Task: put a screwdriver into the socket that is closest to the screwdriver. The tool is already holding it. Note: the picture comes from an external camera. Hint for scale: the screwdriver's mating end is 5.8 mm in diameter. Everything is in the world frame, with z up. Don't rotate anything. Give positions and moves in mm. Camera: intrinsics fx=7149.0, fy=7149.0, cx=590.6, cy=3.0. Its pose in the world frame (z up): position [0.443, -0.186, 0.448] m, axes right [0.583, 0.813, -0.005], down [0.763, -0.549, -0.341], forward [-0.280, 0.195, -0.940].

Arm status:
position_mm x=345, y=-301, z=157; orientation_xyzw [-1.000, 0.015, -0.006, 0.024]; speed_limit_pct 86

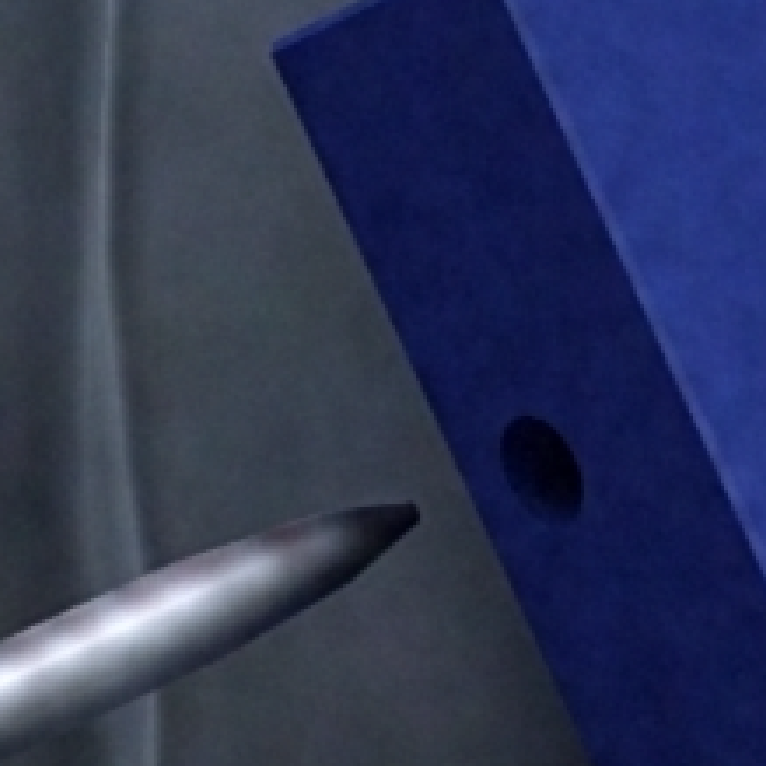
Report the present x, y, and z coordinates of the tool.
x=345, y=-301, z=157
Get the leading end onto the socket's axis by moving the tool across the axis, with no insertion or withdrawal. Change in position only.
x=1, y=-1, z=-1
